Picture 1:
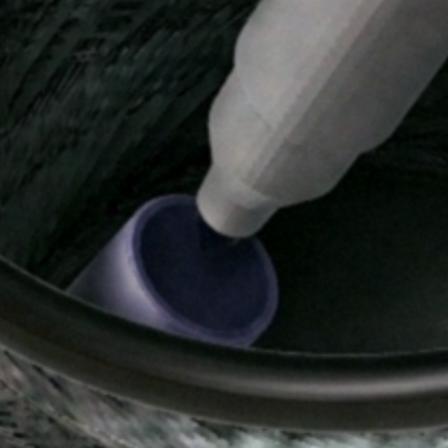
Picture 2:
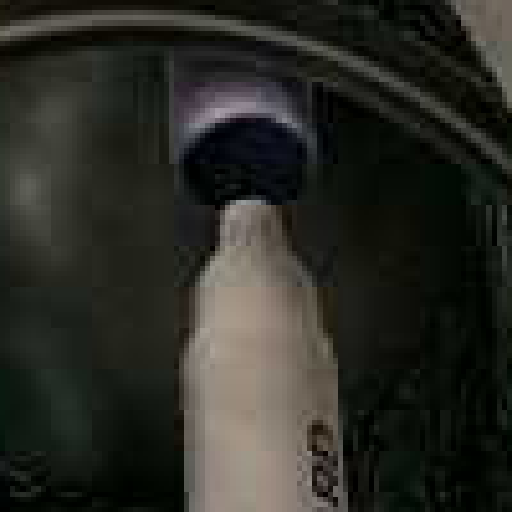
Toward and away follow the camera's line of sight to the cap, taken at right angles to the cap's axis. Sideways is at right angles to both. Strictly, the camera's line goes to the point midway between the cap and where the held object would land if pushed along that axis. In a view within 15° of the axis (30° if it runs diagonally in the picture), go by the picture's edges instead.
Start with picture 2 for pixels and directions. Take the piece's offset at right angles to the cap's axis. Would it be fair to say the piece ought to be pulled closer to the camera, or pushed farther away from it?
pushed
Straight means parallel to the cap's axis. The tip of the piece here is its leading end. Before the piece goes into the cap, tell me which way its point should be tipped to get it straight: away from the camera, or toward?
Toward
